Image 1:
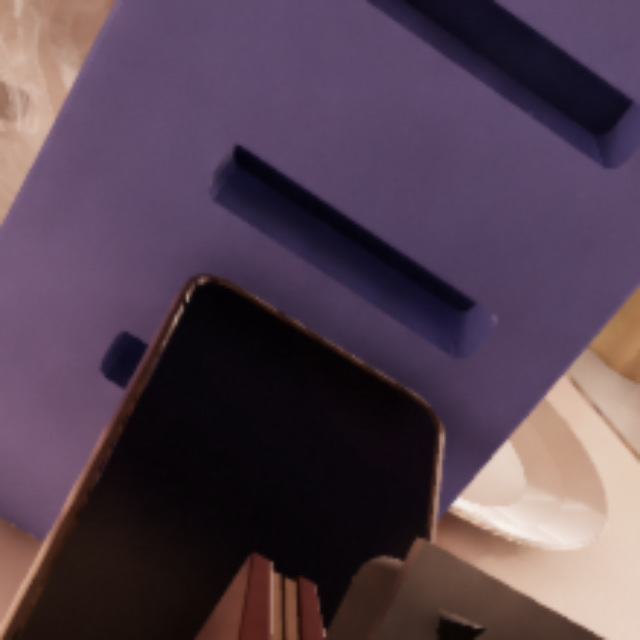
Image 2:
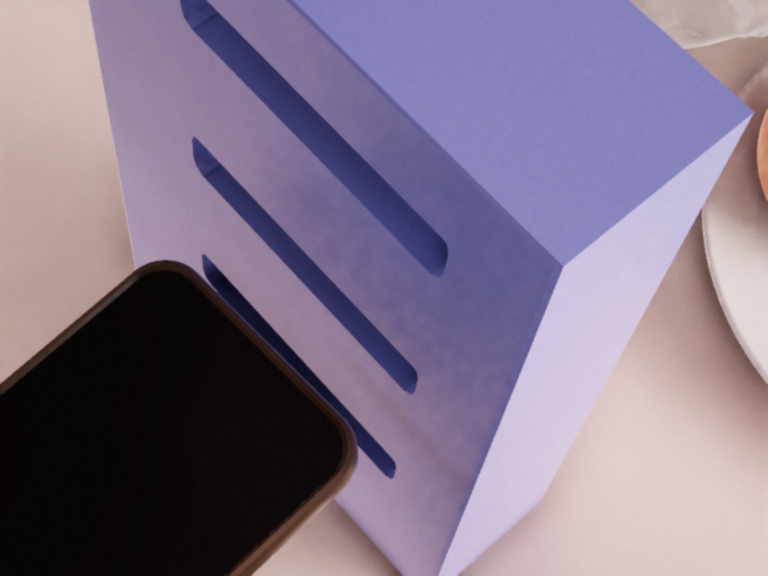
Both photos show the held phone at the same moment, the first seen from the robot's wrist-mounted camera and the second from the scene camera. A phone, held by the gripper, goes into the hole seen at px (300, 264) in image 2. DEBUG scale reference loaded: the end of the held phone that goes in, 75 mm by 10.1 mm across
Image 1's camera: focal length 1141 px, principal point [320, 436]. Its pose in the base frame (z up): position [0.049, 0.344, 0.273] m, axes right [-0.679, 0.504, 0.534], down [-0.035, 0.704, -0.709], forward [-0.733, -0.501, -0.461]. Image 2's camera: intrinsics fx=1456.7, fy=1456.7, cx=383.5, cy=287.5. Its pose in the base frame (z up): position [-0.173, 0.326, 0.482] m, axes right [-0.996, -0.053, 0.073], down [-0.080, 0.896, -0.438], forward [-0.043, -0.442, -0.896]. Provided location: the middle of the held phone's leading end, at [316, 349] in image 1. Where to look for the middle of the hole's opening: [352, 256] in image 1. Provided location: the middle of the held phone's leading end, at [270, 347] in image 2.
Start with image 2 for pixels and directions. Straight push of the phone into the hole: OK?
No. Swing the phone's back end 4 degrees toward the top of the picture and 4 degrees nearer to the camera, pivoting on its leading end. Move the phone 11.5 mm toward the top of the picture and 18.6 mm nearer to the camera. Then guide it straight in.

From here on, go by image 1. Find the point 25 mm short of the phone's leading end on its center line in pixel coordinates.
[301, 402]

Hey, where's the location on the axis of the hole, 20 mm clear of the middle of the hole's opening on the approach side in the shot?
[344, 284]

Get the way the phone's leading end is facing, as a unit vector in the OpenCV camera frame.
[0.14, -0.56, 0.82]

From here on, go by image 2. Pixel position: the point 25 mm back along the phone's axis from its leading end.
[193, 416]

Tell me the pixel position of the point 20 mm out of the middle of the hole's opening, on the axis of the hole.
[234, 313]

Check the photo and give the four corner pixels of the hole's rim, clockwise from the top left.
[191, 132], [419, 373], [412, 399], [194, 167]

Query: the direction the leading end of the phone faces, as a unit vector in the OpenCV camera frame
[0.72, -0.65, 0.27]

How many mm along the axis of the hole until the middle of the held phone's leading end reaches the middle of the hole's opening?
13.0 mm

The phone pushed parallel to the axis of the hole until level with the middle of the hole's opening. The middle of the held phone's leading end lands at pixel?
[310, 316]

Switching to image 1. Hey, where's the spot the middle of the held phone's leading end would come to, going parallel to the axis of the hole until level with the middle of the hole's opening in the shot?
[322, 329]
